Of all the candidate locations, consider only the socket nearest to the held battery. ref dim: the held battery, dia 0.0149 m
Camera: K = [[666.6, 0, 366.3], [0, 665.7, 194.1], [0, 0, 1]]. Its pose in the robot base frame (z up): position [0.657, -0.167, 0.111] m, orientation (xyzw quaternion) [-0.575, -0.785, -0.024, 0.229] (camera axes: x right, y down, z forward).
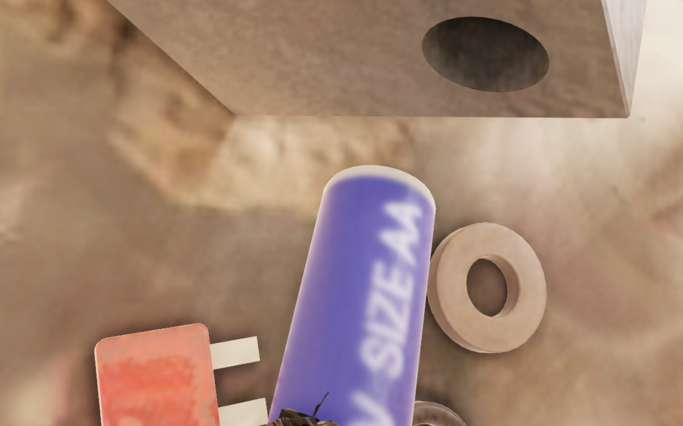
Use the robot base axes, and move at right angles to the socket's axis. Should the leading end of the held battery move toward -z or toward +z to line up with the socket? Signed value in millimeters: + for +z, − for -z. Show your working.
Move to the right ≈ 8.3 mm, along [0.03, 0.93, 0.38]
Move away from the viewer ≈ -13.0 mm, along [0.01, 0.37, -0.93]
z: 8.3 × 0.38 + -13.0 × -0.93 = 15.2 mm
Answer: +15.2
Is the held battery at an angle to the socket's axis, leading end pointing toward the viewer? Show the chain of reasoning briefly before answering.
If it were straight, the held battery would be seen about 69° from end-on
It's seen about 52° from end-on
Its tail end leans 69 - 52 = 17° toward the viewer, so its leading end points away from the viewer
Answer: no
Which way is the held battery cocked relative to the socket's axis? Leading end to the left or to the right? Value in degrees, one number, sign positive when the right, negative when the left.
-5
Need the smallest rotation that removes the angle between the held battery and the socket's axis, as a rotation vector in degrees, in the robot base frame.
[1, 18, 1]
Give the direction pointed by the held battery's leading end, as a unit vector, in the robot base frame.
[-0.95, 0.05, -0.31]
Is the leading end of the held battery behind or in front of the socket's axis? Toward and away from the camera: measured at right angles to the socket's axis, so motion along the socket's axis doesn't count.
behind
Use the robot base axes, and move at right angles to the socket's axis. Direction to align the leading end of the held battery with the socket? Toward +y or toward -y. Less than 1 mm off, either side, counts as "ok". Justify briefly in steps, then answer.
Move to the right ≈ 8.3 mm, along [0.03, 0.93, 0.38]
Move away from the viewer ≈ -13.0 mm, along [0.01, 0.37, -0.93]
y: 8.3 × 0.93 + -13.0 × 0.37 = 2.9 mm
Answer: +y
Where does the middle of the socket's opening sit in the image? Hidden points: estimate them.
[484, 57]
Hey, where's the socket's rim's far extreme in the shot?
[472, 89]
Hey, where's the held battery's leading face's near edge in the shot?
[386, 158]
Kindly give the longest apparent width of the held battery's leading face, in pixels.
102
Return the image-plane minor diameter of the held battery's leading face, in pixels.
62
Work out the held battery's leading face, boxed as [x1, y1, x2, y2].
[331, 157, 432, 221]
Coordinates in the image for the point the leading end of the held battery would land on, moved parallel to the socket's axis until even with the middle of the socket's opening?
[408, 92]
